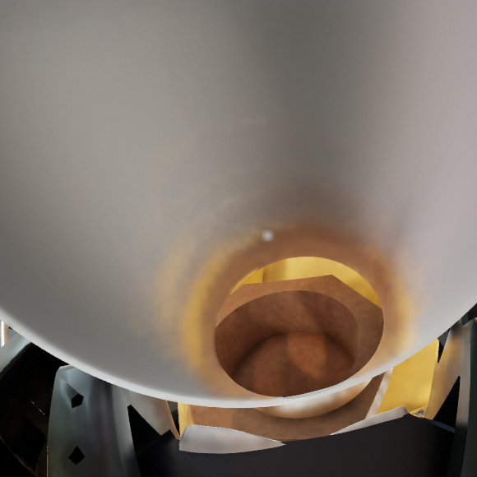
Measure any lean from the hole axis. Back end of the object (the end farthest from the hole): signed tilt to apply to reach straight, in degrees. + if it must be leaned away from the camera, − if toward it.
23°

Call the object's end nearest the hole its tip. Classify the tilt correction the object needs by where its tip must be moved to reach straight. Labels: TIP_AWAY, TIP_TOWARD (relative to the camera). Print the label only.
TIP_TOWARD

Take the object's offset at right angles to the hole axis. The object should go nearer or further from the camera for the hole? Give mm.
Further, 11 mm.

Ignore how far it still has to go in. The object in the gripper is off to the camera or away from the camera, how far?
To the camera, 11 mm.

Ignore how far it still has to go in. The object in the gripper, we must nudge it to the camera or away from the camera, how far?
Away from the camera, 11 mm.

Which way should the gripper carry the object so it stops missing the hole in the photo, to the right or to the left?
It should carry it to the left.
